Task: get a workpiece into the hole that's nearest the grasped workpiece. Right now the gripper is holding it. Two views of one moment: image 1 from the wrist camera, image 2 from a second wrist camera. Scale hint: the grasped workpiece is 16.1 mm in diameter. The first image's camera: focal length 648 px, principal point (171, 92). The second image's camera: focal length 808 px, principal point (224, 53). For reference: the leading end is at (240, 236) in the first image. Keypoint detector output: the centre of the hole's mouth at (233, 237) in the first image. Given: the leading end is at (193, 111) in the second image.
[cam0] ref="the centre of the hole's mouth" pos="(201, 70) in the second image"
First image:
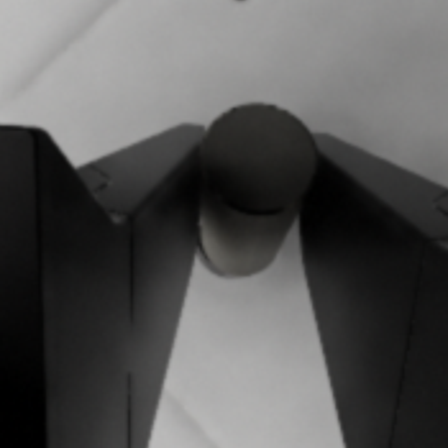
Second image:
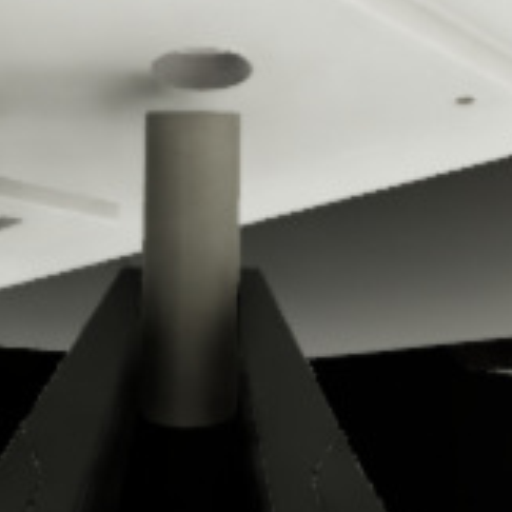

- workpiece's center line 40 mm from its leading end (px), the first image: (254, 176)
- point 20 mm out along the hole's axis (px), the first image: (233, 255)
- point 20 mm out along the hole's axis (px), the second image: (200, 184)
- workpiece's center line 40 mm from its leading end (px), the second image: (189, 354)
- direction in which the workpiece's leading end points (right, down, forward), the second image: [0.01, -1.00, 0.08]
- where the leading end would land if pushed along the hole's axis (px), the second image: (193, 74)
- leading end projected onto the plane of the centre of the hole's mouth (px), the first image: (240, 231)

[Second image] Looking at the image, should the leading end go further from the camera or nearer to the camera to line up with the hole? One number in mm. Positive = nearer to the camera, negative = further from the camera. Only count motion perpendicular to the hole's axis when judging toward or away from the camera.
2

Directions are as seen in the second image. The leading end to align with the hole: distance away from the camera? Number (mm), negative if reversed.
-2

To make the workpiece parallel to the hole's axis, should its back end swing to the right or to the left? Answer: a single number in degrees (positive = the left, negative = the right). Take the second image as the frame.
0

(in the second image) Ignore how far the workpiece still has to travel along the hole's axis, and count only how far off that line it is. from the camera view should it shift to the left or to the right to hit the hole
to the right

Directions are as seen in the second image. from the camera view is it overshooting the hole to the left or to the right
to the left

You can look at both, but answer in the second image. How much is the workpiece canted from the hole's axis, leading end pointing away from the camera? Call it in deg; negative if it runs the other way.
-22

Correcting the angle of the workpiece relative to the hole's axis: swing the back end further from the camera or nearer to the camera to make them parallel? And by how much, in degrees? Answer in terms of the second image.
nearer, 22°

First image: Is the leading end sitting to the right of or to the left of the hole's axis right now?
right

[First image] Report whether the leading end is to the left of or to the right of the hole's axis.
right
